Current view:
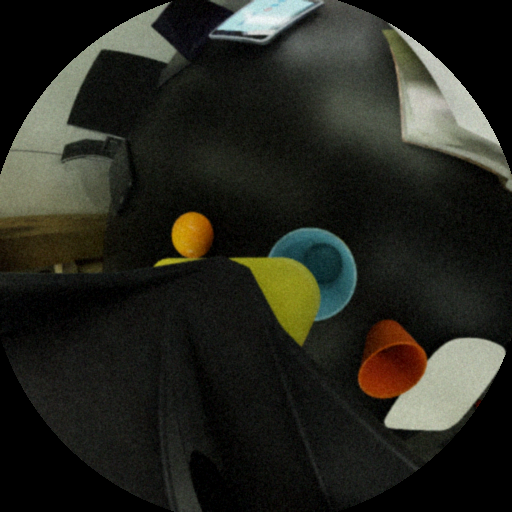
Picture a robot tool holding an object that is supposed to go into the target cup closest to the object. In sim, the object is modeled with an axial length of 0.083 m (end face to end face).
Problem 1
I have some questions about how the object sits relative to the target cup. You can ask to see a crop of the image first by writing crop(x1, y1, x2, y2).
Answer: crop(170, 190, 380, 400)
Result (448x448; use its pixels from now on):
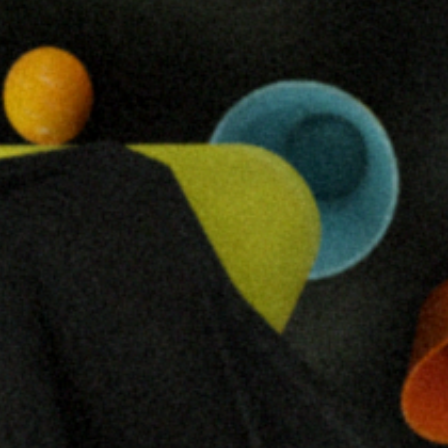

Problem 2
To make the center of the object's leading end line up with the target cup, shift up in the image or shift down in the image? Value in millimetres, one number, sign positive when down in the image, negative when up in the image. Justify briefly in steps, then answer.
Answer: Leading end at [245, 222], target cup at [295, 184]
Gap along the axis ≈ 22.8 mm
Pushed straight in, it lands at [264, 206]
Its miss has a component of 24.9 px down in the image
Scale that way ≈ 2.52 px/mm
Offset = 24.9 / 2.52 = 9.9 mm
So: -9.9

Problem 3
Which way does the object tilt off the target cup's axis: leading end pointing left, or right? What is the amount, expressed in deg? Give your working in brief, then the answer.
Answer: Leading end at [245, 222]
20 mm back along its center line: [213, 243]
If it were straight, that would be at [222, 241]
The difference has a component of 9.6 px left
At about 3.12 px/mm, that's 9.6 / 3.12 = 3.1 mm
Its tail end leans asin(3.1 / 20) = 9° that way, so its leading end points right
So: 9 deg right
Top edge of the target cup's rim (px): [298, 86]
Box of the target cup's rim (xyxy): [208, 87, 391, 274]
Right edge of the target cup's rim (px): [392, 192]
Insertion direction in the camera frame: [0.47, -0.09, 0.88]
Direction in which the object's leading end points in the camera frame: [0.60, -0.14, 0.79]
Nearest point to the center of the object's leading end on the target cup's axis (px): [281, 198]
